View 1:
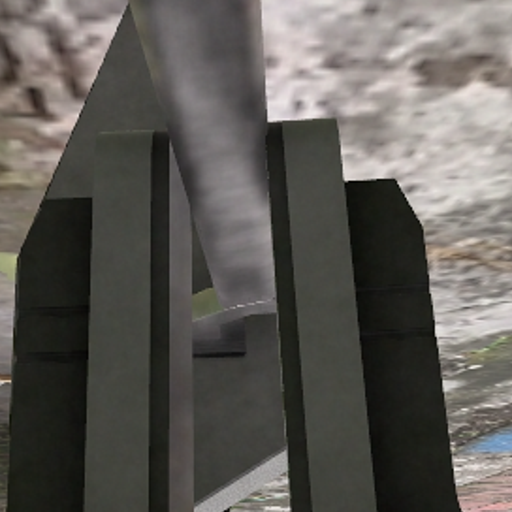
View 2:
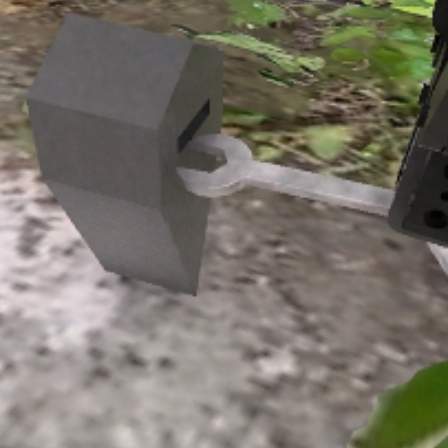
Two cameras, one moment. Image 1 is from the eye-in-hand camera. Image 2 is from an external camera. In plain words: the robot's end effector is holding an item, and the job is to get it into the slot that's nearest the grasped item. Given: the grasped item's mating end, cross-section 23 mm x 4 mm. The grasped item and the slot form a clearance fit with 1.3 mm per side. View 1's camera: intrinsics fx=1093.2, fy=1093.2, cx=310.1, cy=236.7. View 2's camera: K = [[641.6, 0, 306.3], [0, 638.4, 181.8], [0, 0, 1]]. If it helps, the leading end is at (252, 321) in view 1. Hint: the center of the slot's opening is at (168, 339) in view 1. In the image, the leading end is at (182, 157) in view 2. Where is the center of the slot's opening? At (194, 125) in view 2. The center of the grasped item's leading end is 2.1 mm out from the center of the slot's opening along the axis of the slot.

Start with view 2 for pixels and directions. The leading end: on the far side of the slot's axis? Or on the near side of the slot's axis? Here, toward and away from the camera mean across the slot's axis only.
near side

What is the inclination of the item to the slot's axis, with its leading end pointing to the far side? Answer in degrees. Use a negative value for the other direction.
0

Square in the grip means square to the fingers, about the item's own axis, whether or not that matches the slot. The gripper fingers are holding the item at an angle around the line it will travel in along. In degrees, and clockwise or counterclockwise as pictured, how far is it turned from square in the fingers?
8 degrees, counterclockwise

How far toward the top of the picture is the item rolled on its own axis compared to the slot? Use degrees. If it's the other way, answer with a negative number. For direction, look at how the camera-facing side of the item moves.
-9

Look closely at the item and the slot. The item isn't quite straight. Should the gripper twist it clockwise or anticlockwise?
clockwise
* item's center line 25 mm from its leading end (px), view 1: (246, 286)
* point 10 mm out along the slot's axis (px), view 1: (162, 326)
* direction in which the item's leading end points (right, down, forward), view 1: [-0.02, 0.27, 0.96]
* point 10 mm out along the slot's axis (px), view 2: (224, 132)
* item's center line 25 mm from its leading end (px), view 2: (262, 174)
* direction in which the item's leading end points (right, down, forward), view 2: [-0.97, -0.21, 0.15]
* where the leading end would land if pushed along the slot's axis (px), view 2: (176, 155)
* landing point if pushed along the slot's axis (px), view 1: (252, 324)
